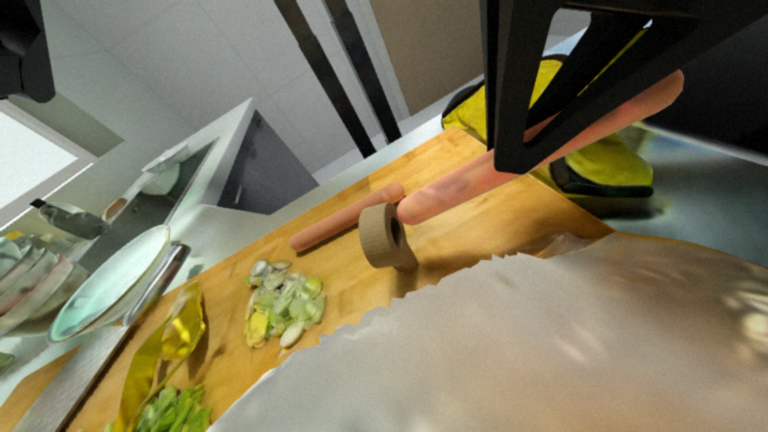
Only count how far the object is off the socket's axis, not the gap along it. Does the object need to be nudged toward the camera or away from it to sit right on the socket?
Toward it

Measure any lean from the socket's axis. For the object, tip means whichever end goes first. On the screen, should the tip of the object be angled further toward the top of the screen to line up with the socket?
Yes

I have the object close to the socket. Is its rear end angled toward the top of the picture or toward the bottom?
Top

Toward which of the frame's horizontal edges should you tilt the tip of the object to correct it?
Toward the top edge

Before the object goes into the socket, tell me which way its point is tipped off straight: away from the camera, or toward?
Away

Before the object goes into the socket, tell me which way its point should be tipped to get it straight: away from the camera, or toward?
Toward

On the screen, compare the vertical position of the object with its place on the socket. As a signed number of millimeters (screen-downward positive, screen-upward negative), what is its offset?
-9 mm

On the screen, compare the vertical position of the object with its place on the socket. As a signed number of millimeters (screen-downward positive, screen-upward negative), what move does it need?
+9 mm

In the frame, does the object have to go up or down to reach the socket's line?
It has to go down in the frame.
